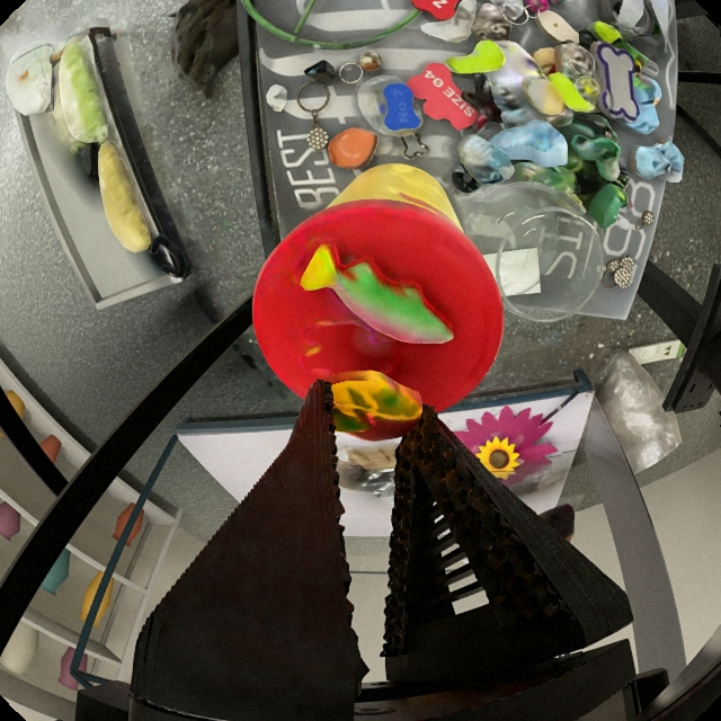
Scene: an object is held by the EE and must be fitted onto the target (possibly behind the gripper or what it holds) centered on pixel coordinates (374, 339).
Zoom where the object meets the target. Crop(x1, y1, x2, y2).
crop(130, 40, 570, 480)
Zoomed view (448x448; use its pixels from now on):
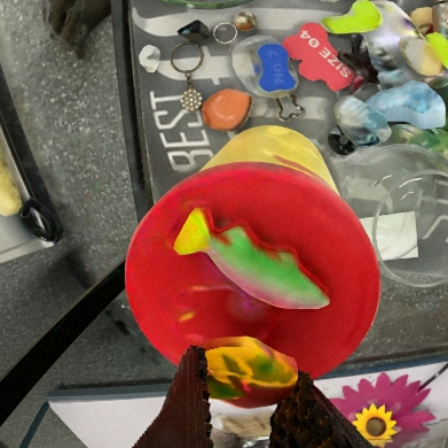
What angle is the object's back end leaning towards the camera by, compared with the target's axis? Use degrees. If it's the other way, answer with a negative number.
0
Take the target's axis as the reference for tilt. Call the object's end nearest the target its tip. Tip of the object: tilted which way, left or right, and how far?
4° to the left
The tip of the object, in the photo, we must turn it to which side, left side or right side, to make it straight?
right
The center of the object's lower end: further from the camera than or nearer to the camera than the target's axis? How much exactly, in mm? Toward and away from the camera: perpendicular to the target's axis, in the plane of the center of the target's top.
8 mm further
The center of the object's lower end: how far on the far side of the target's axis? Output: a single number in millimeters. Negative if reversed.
8
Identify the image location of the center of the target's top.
(249,304)
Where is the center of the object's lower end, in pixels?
(242,369)
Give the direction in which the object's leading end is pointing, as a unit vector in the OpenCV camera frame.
[0.05, -0.63, 0.78]
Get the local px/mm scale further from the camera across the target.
2.5
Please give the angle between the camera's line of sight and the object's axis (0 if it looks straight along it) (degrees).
46
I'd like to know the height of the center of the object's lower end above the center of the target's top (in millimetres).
22
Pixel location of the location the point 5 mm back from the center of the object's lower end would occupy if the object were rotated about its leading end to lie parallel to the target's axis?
(240,382)
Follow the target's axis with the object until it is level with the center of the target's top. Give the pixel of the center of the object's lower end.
(249,322)
